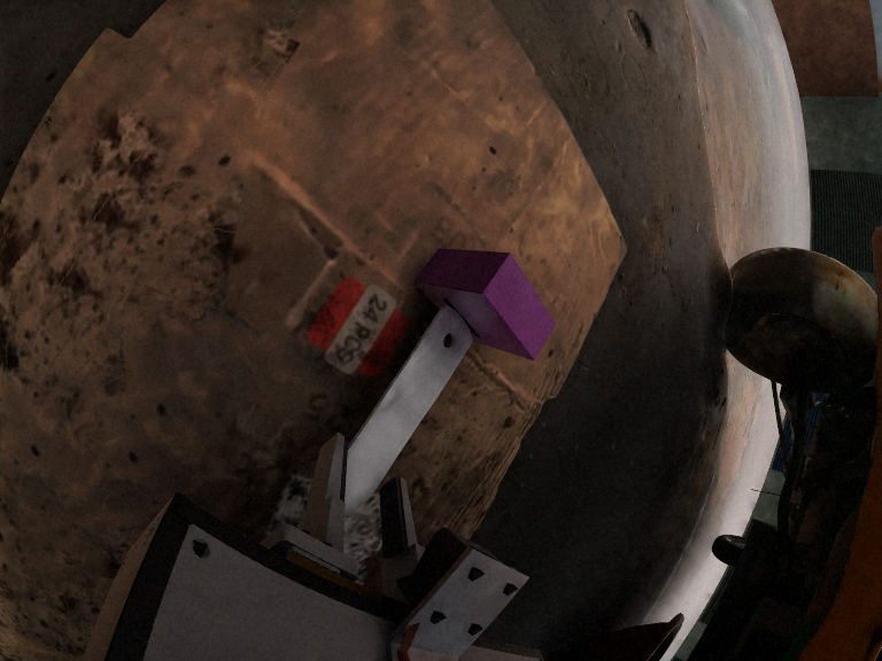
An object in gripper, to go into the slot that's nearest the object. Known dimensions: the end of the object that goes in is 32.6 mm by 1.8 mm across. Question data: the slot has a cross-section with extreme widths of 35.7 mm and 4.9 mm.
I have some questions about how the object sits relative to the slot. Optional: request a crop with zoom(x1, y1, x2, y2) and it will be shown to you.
zoom(250, 200, 550, 500)
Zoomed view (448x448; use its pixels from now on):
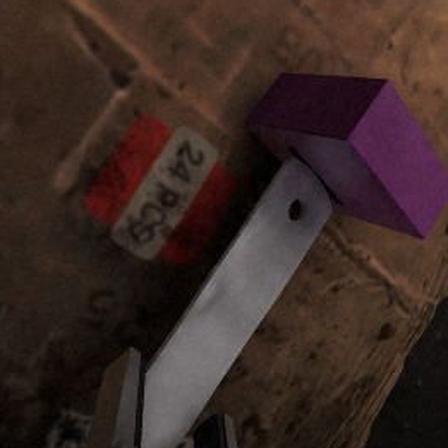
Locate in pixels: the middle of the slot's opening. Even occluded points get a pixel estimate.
[316, 177]
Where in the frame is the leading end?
[317, 178]
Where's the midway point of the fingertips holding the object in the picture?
[170, 397]
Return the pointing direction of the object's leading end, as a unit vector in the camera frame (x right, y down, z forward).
[0.53, -0.78, 0.33]
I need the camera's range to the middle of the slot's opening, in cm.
21.6 cm
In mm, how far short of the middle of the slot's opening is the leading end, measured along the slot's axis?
1 mm
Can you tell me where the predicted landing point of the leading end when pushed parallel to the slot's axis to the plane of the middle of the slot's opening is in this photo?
[318, 176]
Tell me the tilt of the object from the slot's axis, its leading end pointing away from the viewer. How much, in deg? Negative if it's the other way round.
5
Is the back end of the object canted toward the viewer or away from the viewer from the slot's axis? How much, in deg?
toward, 5°
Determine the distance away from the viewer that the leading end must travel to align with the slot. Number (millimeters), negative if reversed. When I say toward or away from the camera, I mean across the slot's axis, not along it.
2
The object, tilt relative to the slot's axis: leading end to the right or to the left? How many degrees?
left, 1°
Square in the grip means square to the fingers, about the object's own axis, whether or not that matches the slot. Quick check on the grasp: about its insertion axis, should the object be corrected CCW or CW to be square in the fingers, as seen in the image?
CCW
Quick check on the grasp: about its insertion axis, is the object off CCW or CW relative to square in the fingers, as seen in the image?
CW
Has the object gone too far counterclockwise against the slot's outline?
No
